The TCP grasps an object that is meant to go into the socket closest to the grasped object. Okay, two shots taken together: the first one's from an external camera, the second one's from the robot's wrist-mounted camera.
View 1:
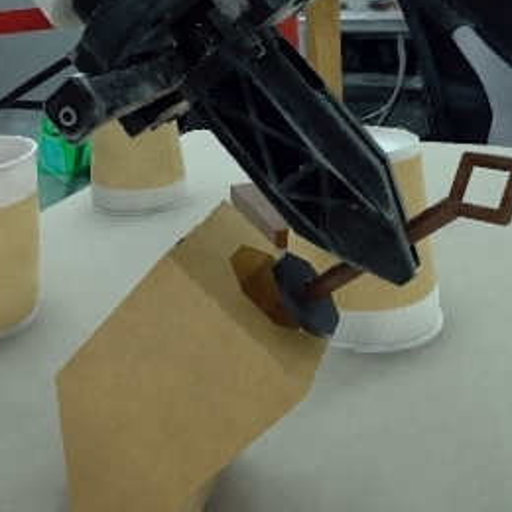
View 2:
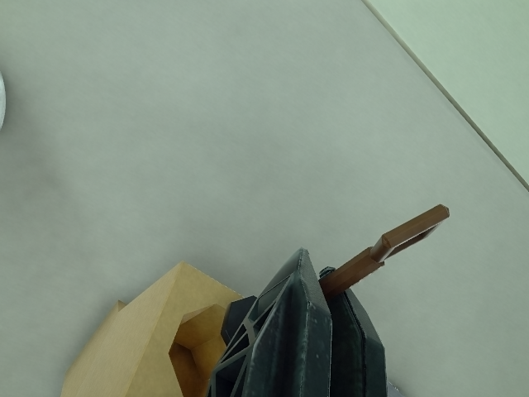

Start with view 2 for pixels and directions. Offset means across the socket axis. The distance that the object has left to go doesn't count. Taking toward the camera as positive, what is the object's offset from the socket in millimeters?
-9.5 mm
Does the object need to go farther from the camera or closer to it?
Closer to the camera, by 9.5 mm.
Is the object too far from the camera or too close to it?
Too far from the camera, by 9.5 mm.
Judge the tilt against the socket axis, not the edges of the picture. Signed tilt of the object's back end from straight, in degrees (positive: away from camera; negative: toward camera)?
+8.1°
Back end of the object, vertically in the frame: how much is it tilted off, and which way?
7.0°, up
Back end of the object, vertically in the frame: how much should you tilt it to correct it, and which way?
7.0°, down
